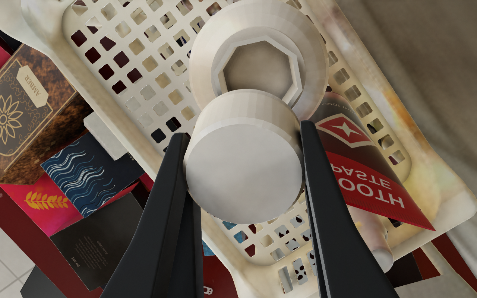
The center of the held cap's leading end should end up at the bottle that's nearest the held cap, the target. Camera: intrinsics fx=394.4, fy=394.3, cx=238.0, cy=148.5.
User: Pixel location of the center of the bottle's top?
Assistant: (257, 82)
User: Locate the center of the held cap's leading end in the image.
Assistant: (247, 141)
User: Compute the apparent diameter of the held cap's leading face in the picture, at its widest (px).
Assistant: 109 px
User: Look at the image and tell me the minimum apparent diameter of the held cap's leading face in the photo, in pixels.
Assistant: 98 px
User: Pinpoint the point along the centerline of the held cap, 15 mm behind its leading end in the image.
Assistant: (245, 164)
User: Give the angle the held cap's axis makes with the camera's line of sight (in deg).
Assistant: 25.9°
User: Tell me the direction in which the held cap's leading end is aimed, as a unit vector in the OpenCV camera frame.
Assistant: [0.07, -0.45, 0.89]
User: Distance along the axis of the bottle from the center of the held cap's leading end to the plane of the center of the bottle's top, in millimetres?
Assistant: Unclear from nearly end-on: roughly 0 to 13 mm. A side view would settle it.
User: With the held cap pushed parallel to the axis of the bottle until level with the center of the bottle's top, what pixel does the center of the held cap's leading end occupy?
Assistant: (248, 137)
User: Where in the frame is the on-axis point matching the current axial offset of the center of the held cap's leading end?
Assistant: (257, 83)
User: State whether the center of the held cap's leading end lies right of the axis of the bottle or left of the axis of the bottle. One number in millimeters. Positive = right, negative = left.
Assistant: -2.8
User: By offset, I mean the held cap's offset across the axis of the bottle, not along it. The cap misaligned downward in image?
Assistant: Yes
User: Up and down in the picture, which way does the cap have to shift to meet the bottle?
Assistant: Up
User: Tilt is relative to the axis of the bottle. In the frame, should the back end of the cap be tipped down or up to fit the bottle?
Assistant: up
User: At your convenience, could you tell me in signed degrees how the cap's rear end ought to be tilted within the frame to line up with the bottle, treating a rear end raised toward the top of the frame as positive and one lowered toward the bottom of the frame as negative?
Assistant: +11.4°
